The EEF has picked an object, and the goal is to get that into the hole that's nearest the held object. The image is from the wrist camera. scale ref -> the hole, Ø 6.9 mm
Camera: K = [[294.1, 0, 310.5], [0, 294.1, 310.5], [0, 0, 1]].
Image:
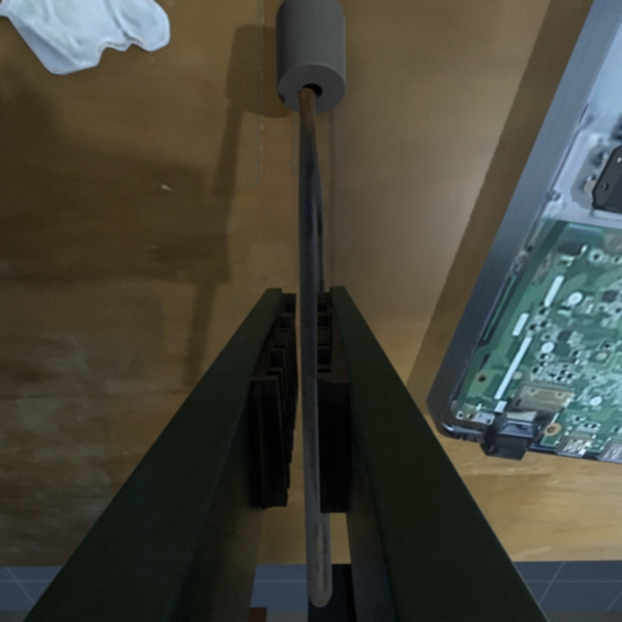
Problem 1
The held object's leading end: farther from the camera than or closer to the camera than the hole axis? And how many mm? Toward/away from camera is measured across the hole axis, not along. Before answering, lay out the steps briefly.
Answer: Leading end at (305, 94), hole at (311, 92)
Gap along the axis ≈ 6.4 mm
Pushed straight in, it lands at (305, 71)
Its miss has a component of 20.7 px closer to the camera
Scale that way ≈ 2.64 px/mm
Offset = 20.7 / 2.64 = 7.8 mm
Answer: 7.8 mm closer
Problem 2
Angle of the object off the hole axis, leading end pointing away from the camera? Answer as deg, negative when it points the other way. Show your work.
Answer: If it were straight, the object would be seen about 54° from end-on
It's seen about 55° from end-on
Its tail end leans 55 - 54 = 1° farther from the camera, so its leading end points closer to the camera
Answer: -1
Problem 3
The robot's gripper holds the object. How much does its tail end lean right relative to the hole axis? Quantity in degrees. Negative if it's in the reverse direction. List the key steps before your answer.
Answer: Leading end at (305, 94)
50 mm back along its center line: (310, 275)
If it were straight, that would be at (308, 275)
The difference has a component of 1.9 px right
At about 3.58 px/mm, that's 1.9 / 3.58 = 0.5 mm
Its tail end leans asin(0.5 / 50) = 1° that way, so its leading end points left
Answer: 1
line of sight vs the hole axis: 54°
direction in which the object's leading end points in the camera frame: [-0.03, -1.00, -0.02]
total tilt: 1°
